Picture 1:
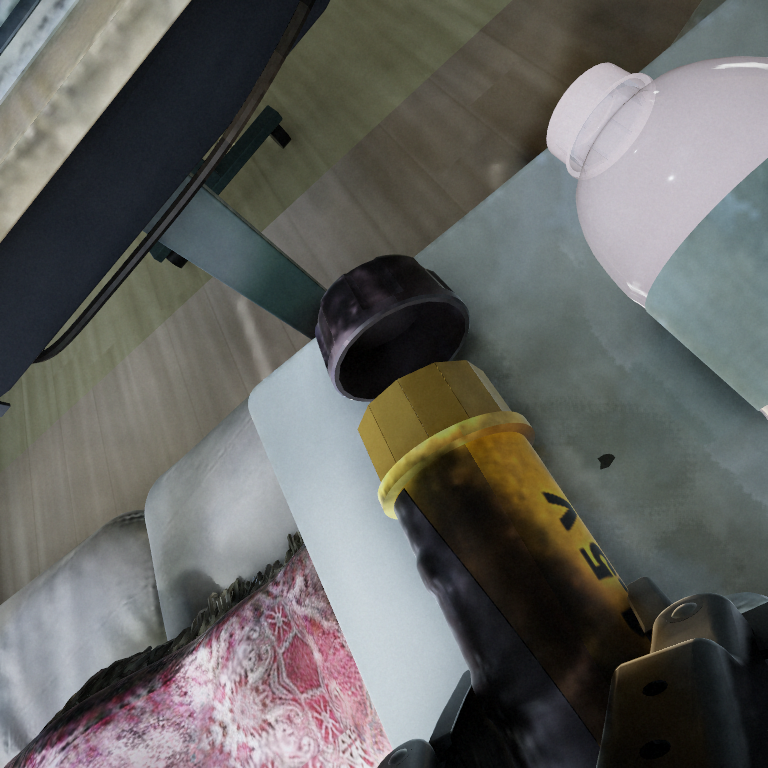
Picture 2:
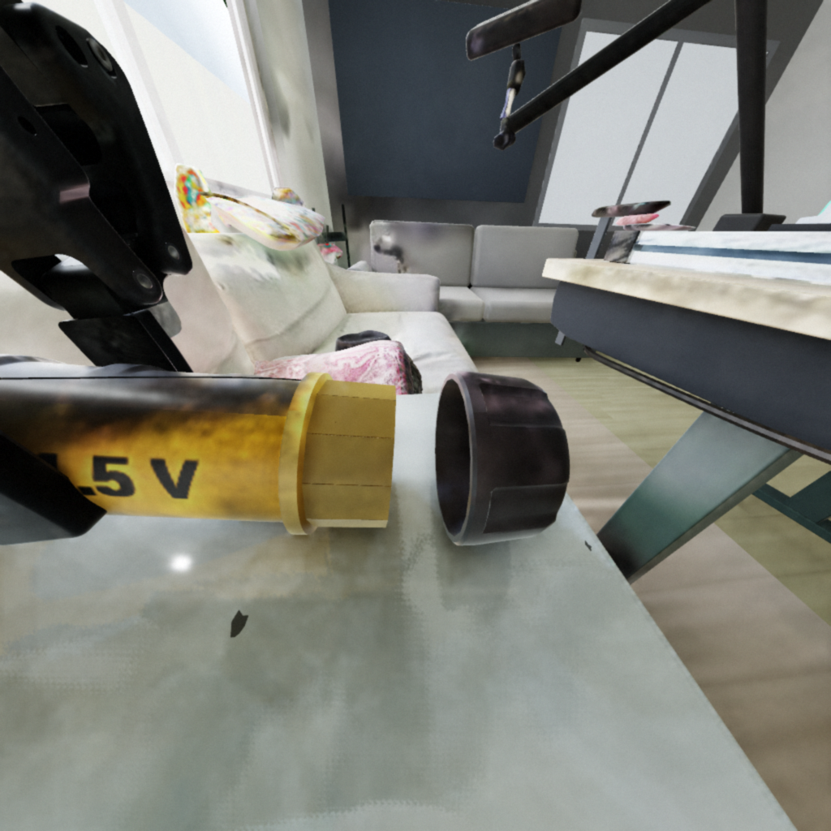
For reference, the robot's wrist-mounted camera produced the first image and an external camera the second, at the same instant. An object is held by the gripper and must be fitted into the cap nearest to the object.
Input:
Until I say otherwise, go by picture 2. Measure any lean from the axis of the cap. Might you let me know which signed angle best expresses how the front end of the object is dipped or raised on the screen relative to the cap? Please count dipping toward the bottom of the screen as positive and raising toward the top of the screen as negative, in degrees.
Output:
+3°

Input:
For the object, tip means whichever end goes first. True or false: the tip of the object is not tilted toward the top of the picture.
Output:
True

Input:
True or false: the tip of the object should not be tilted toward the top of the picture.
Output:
False

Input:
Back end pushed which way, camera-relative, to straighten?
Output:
Away from the camera.

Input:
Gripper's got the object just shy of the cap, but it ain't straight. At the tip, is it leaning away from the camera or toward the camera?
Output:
Away

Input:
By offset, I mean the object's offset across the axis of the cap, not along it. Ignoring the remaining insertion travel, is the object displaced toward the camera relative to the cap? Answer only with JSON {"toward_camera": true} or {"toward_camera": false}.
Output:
{"toward_camera": false}

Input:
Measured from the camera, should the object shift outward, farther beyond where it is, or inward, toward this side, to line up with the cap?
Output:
Inward
